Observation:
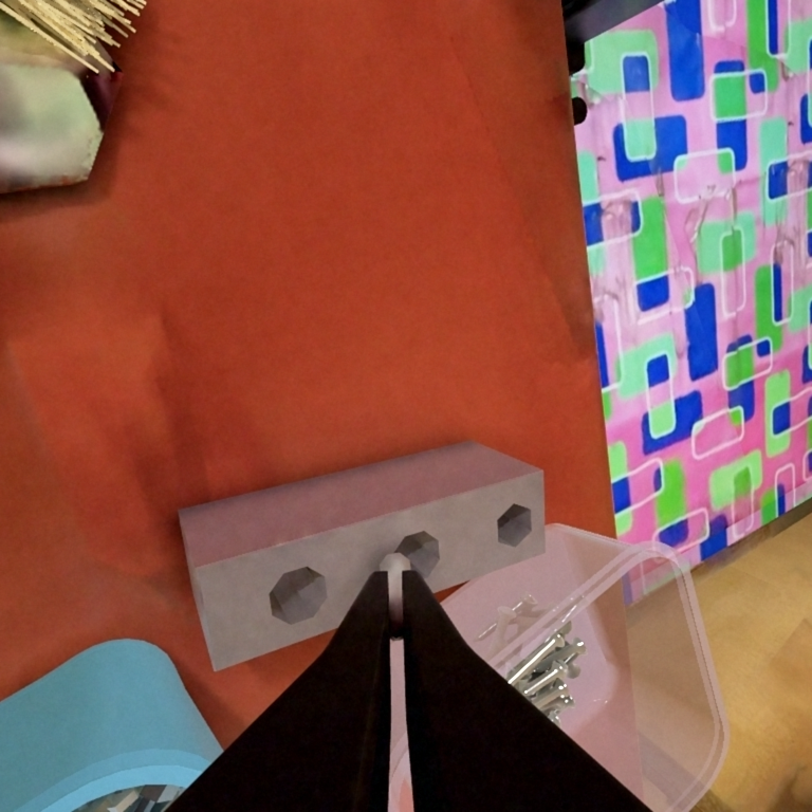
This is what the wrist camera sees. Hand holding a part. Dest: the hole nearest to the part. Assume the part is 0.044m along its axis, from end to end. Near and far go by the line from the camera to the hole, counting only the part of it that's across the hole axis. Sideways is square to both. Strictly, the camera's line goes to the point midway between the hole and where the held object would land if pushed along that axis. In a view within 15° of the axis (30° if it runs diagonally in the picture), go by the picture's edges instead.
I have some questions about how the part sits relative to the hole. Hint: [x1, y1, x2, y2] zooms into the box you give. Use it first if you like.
[270, 430, 530, 690]
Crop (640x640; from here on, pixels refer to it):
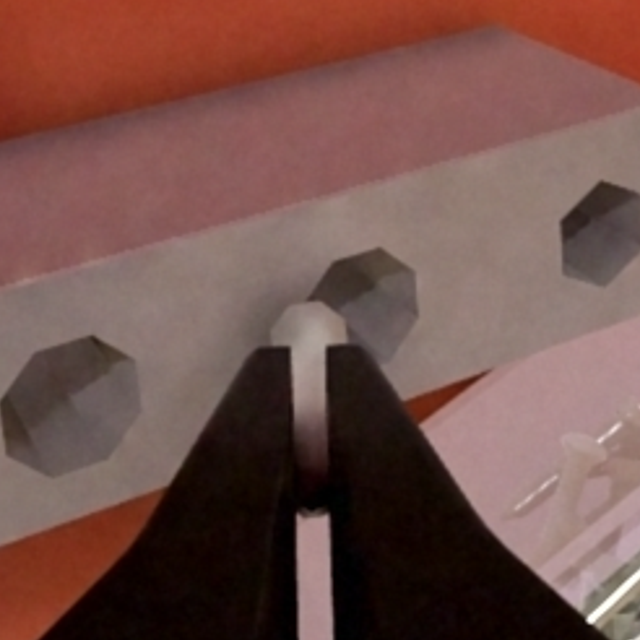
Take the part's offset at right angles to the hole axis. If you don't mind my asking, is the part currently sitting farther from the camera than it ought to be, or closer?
closer
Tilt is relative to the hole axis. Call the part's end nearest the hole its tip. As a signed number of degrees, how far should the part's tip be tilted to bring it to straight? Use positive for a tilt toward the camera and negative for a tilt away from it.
+27°
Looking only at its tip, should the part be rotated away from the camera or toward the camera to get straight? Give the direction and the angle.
Toward the camera, 27°
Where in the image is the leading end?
(309, 337)
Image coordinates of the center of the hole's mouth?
(361, 312)
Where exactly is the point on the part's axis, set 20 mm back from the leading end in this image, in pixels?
(310, 399)
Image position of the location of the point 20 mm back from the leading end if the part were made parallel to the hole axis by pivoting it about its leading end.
(409, 434)
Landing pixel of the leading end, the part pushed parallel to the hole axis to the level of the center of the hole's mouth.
(298, 326)
